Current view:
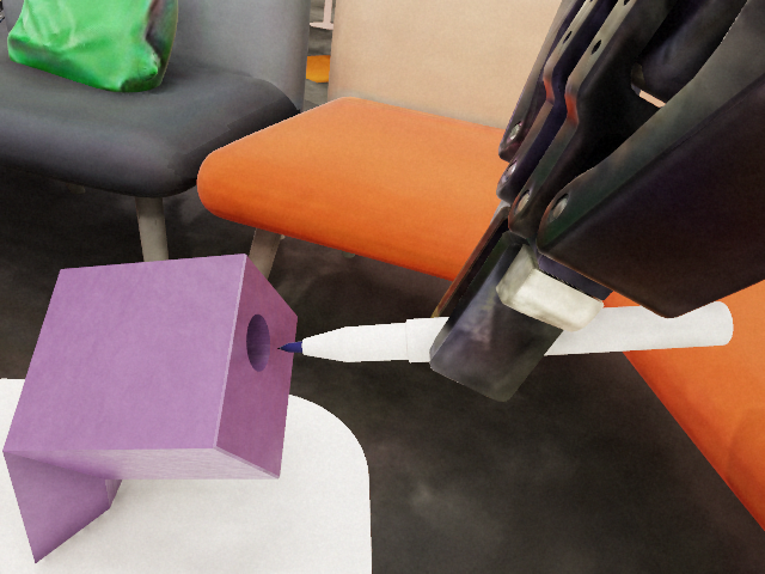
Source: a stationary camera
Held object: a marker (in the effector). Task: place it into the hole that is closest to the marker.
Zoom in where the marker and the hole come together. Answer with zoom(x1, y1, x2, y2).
zoom(220, 240, 460, 480)
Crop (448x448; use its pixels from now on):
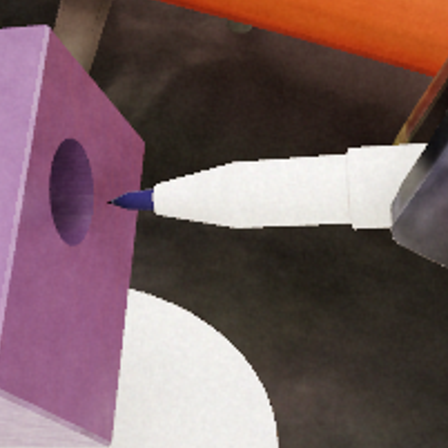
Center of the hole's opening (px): (72, 191)
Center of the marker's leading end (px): (106, 202)
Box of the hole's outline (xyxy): [49, 137, 93, 245]
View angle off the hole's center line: 66°
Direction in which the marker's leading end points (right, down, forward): [-0.99, 0.07, 0.10]
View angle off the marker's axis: 74°
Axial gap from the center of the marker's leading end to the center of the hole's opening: 3.9 mm
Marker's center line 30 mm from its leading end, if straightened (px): (320, 192)
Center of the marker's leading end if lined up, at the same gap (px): (99, 190)
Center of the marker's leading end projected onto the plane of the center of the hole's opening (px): (80, 203)
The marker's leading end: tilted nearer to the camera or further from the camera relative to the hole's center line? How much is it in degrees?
Nearer, 6°
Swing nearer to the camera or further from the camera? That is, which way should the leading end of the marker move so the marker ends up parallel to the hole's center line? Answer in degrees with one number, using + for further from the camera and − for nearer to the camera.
6
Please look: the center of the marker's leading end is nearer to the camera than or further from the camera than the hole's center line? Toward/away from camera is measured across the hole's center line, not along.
Further
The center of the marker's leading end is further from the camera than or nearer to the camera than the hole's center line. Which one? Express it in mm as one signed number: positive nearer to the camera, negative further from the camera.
-2.3
